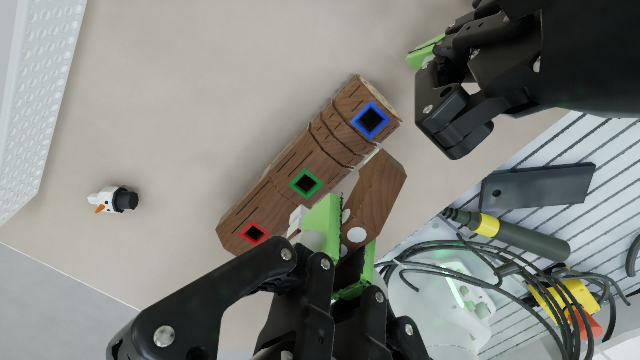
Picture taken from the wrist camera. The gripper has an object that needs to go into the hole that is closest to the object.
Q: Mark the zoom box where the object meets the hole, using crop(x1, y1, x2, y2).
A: crop(250, 140, 350, 240)
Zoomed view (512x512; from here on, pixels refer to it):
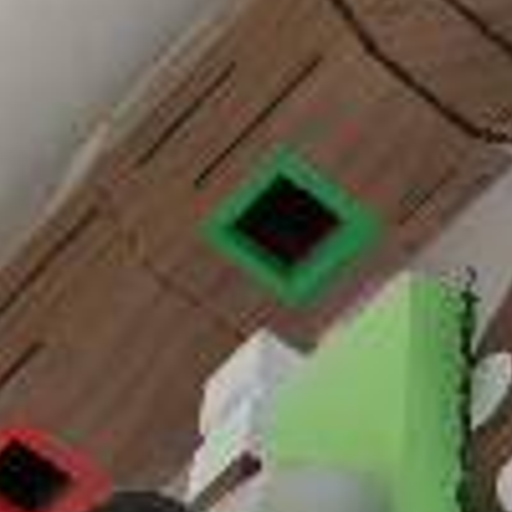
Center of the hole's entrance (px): (285, 227)
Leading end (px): (269, 365)
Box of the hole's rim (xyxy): [221, 171, 349, 281]
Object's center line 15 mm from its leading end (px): (261, 431)
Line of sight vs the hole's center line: 31 degrees
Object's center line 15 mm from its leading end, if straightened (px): (261, 431)
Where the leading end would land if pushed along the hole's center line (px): (284, 238)
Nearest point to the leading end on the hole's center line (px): (270, 353)
